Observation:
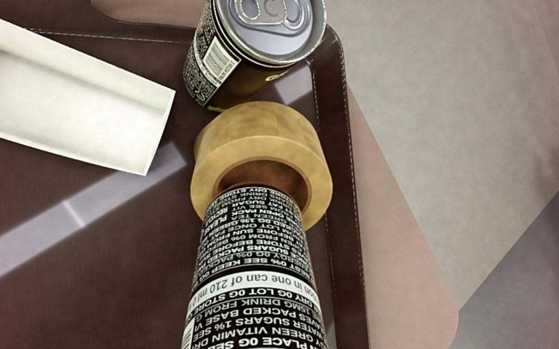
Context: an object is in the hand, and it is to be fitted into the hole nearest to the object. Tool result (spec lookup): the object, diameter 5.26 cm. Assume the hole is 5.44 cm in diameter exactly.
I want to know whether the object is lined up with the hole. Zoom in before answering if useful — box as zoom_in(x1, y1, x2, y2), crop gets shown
zoom_in(70, 29, 390, 349)
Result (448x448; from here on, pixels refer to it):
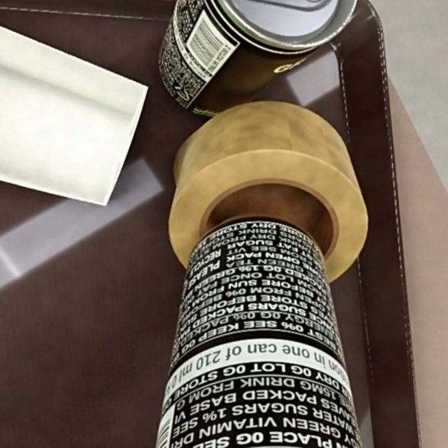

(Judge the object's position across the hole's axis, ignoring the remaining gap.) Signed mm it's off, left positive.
6 mm

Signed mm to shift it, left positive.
-6 mm

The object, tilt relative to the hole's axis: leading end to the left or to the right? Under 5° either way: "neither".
neither

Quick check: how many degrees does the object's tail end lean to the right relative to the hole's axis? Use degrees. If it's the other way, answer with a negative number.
1

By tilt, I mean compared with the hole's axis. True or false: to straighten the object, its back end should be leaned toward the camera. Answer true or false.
false

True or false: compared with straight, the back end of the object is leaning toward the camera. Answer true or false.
true

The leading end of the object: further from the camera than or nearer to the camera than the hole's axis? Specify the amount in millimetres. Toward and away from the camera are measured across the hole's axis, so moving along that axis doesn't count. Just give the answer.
Further, 1 mm

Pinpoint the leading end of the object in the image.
x=256, y=254

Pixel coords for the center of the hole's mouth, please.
x=270, y=235

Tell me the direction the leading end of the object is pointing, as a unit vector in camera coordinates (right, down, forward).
[-0.08, -0.57, 0.82]

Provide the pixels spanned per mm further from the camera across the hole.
1.8

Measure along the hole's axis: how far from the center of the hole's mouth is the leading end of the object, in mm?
10 mm

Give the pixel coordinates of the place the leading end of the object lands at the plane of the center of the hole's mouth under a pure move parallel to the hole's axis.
x=256, y=237
